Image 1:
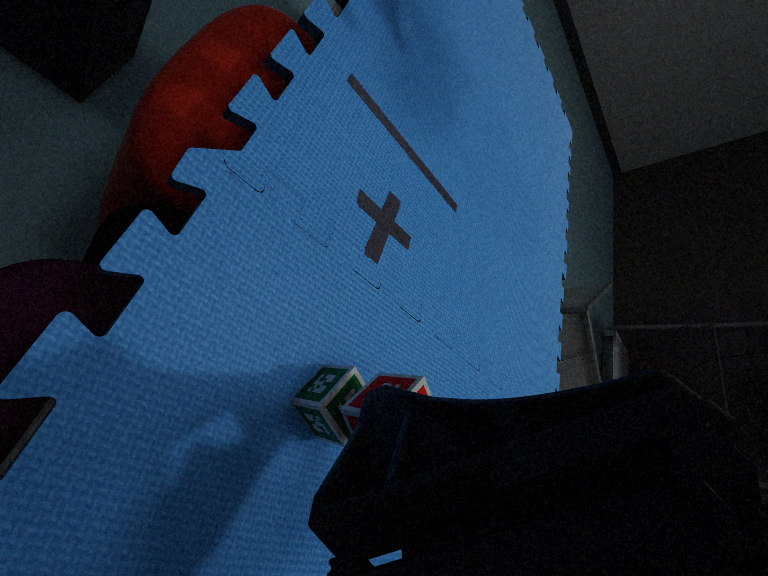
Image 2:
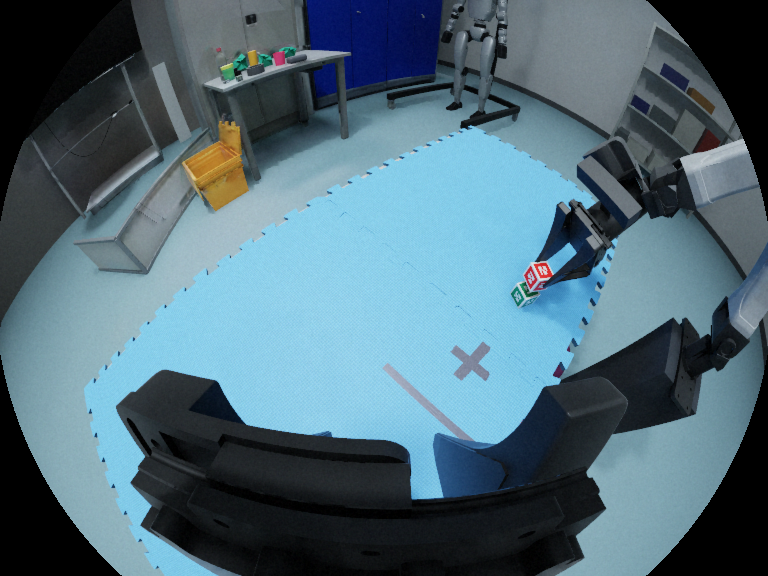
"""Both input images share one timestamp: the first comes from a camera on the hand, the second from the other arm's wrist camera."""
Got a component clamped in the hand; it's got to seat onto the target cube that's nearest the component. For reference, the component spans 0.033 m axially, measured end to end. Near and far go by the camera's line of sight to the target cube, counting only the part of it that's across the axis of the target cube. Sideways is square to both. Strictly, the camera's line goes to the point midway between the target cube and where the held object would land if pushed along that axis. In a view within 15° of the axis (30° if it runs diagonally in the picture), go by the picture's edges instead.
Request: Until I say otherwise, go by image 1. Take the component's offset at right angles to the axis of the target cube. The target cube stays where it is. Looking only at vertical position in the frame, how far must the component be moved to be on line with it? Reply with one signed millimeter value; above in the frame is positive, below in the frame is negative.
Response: +2.2 mm
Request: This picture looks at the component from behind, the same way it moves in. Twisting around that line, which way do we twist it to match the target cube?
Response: Counterclockwise.
